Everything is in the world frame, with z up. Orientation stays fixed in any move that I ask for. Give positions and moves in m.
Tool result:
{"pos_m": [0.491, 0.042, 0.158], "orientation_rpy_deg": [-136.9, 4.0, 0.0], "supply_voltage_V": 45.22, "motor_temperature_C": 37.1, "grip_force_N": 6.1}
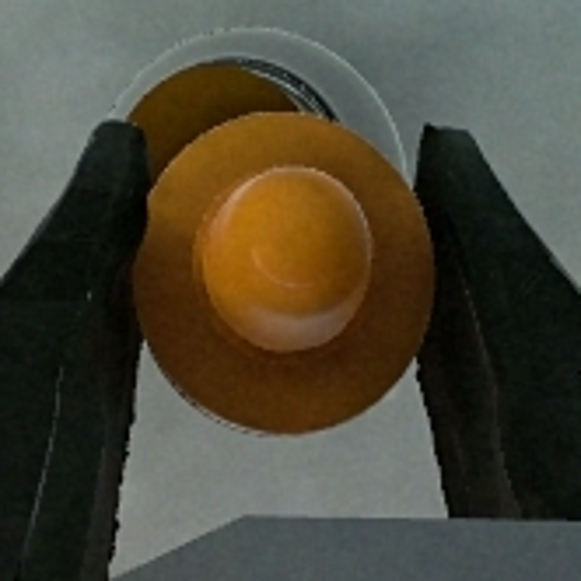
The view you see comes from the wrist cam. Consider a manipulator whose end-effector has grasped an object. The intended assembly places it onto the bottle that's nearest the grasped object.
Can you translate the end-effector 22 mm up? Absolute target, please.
[0.491, 0.042, 0.180]
